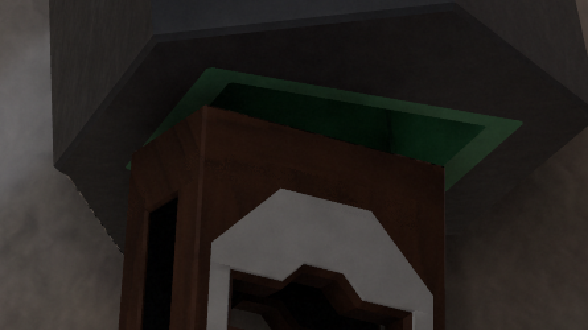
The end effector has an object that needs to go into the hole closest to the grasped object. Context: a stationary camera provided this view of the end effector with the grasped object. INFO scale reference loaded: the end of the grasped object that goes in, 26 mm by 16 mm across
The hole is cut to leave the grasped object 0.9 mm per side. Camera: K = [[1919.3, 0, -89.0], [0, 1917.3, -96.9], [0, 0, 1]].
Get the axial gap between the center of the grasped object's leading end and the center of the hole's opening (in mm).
4.0

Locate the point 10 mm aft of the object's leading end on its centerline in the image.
(282, 256)

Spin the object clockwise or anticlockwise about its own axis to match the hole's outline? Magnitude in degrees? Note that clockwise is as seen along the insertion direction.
4° anticlockwise

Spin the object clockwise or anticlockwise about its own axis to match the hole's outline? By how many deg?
4° anticlockwise

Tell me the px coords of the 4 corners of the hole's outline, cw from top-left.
(229, 81), (487, 126), (401, 203), (158, 164)

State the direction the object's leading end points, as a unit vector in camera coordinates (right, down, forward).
[0.13, -0.88, 0.46]

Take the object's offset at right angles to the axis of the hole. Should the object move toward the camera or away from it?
away

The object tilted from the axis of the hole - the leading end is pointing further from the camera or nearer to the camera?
Nearer

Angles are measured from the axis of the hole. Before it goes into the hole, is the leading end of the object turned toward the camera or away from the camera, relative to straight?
toward

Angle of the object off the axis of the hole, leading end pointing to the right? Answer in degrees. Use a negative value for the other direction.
8

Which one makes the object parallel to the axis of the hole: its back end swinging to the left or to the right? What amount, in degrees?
8° right

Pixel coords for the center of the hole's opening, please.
(319, 145)

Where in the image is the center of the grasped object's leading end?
(285, 158)

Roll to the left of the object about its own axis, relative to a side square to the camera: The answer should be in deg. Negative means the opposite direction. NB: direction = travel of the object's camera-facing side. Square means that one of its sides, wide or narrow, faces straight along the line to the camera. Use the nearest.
-29

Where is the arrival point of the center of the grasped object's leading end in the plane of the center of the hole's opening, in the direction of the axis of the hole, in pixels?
(282, 122)

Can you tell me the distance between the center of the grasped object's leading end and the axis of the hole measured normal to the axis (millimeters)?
6.5
